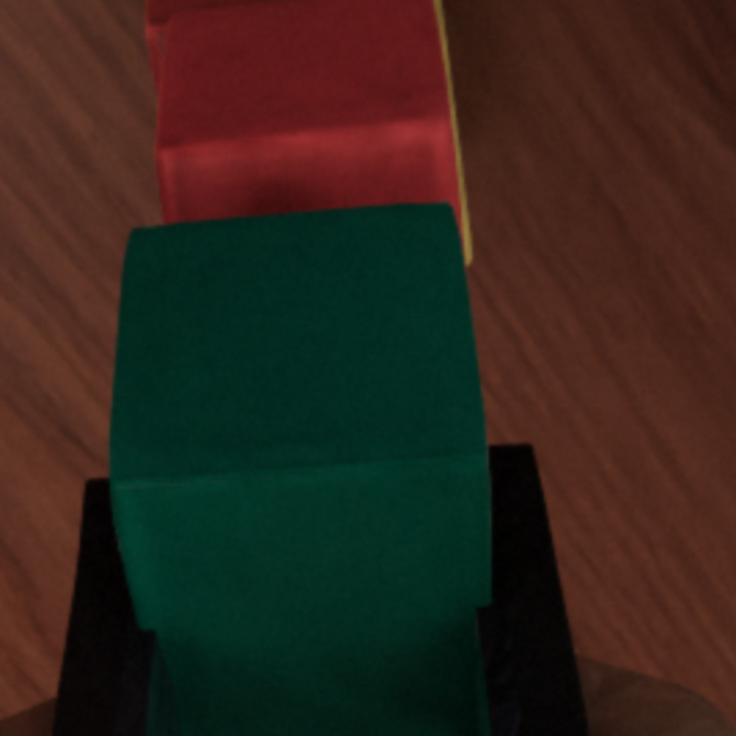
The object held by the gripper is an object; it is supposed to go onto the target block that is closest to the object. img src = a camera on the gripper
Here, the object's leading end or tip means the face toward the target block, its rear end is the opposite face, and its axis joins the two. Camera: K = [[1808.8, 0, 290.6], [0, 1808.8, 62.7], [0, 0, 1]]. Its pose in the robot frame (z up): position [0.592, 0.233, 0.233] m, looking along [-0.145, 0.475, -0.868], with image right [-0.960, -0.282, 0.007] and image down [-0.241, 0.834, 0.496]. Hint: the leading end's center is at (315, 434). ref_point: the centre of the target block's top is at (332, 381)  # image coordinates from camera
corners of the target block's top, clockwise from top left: (143, 151), (457, 120), (494, 579), (225, 602)
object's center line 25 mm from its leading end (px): (326, 661)
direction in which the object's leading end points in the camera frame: [-0.03, -0.62, 0.79]
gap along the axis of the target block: 10.2 mm
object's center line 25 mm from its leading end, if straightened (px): (321, 633)
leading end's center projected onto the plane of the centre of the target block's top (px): (313, 366)
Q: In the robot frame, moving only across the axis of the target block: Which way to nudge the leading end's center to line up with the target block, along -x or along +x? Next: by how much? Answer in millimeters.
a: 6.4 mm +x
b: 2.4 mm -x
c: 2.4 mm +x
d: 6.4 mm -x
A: b
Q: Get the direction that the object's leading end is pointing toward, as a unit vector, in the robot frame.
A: [0.06, -0.13, -0.99]
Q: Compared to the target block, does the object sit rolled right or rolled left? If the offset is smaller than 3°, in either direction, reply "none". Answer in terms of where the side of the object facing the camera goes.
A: none
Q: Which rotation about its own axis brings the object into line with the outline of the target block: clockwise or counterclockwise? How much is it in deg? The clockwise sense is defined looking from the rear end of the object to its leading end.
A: counterclockwise, 1.4°
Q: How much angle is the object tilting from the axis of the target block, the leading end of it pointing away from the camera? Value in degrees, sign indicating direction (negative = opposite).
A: -8.4
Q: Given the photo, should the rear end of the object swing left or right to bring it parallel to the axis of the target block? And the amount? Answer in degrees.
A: left, 0.9°
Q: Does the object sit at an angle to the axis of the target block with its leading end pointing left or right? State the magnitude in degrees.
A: left, 0.9°
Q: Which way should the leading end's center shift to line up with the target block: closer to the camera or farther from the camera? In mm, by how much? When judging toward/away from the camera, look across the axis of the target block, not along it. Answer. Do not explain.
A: farther, 2.0 mm
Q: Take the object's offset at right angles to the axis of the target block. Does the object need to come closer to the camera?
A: No.
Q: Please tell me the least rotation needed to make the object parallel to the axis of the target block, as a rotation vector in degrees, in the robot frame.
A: [8, 4, 0]
